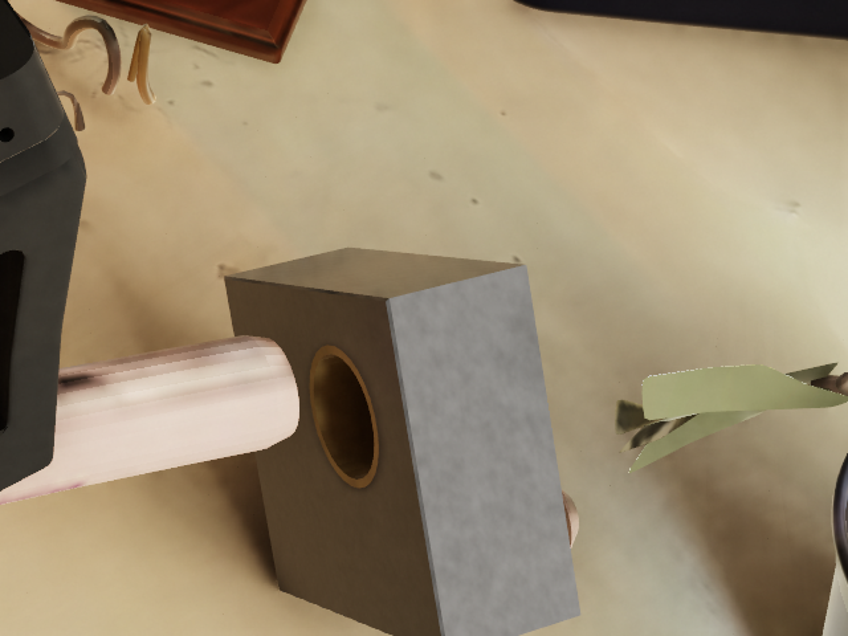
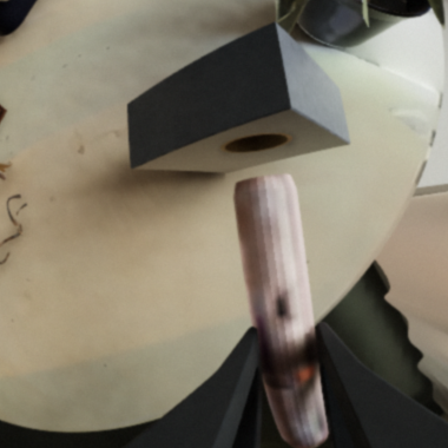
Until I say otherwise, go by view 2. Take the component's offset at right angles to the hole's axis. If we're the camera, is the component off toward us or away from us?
toward us
